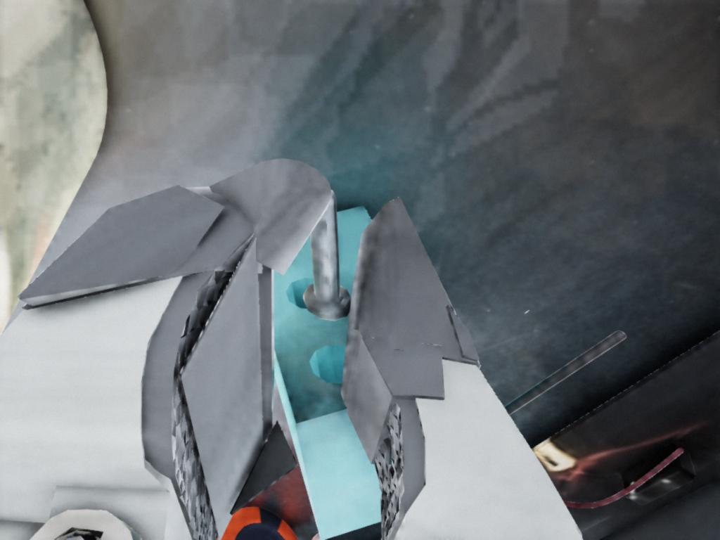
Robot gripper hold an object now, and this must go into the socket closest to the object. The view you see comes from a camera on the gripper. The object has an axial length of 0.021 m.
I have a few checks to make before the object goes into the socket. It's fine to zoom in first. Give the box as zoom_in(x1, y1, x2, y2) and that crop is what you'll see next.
zoom_in(230, 190, 490, 450)
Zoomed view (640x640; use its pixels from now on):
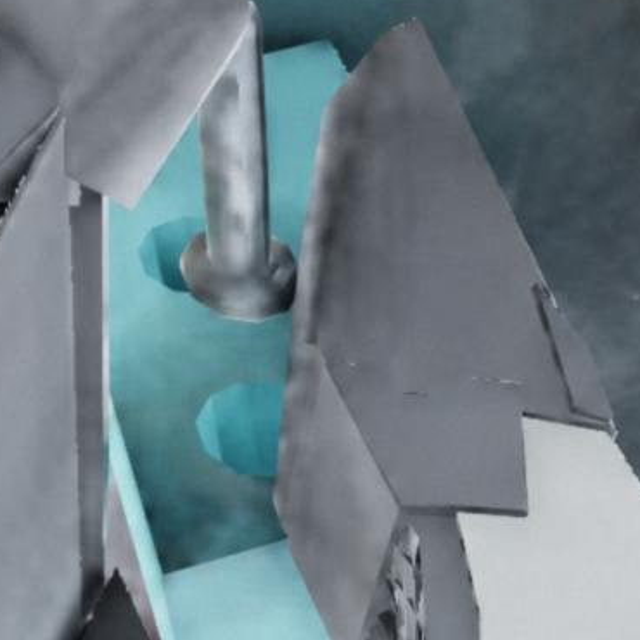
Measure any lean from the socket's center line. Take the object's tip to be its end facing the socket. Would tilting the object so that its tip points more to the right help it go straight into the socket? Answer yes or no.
yes
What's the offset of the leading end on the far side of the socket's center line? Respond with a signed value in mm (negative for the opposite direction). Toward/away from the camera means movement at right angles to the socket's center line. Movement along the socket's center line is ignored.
-0.1
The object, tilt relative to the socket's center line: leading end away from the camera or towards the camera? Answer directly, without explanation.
Away
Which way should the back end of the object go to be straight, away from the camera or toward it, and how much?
Away from the camera, 1.5 degrees.
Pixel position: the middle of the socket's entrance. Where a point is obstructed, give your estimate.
(262, 428)
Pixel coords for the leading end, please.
(241, 282)
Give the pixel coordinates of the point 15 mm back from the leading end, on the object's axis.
(230, 94)
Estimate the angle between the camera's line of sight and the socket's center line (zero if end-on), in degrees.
42.7 degrees
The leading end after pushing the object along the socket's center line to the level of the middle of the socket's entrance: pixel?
(263, 428)
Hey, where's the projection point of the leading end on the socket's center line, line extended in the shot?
(240, 281)
